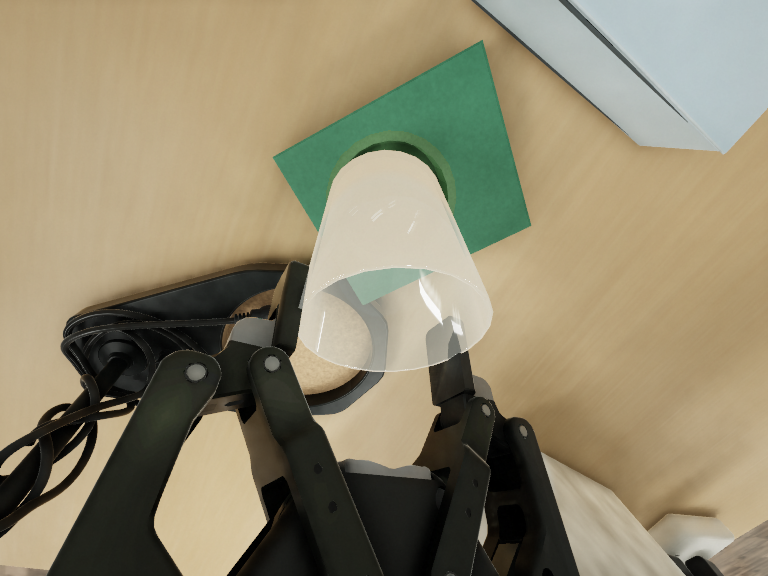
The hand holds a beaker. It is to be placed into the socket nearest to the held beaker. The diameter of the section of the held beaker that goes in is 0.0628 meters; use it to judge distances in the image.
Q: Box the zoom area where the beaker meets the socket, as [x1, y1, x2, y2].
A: [150, 20, 530, 400]
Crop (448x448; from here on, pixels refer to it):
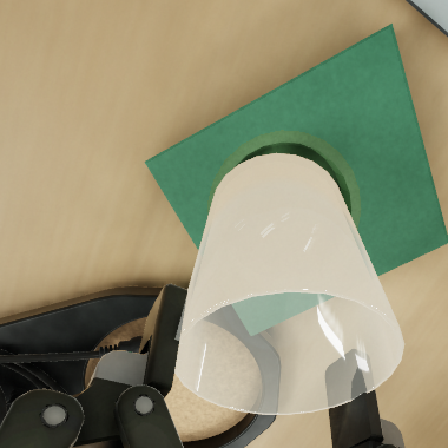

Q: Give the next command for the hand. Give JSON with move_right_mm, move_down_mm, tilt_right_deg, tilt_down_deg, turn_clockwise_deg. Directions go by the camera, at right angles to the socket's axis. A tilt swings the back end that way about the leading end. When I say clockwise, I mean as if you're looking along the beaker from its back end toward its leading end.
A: {"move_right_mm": 5.4, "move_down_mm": 2.7, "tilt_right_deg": 3, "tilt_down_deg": -24, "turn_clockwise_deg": 0}

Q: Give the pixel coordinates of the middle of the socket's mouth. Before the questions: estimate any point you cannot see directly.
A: [285, 215]

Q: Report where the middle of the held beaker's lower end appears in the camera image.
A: [277, 216]

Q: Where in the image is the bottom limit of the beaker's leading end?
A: [275, 264]

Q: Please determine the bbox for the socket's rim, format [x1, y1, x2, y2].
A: [218, 142, 351, 278]

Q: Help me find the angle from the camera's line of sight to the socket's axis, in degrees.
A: 13.9

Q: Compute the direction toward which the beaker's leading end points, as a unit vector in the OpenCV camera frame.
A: [-0.04, -0.77, 0.63]

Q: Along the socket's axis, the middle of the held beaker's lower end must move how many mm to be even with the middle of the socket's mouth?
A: Unclear when looking along the axis: probably 10 to 30 mm. A side view would help.

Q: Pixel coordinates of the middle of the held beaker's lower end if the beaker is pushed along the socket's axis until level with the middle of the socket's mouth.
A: [274, 210]
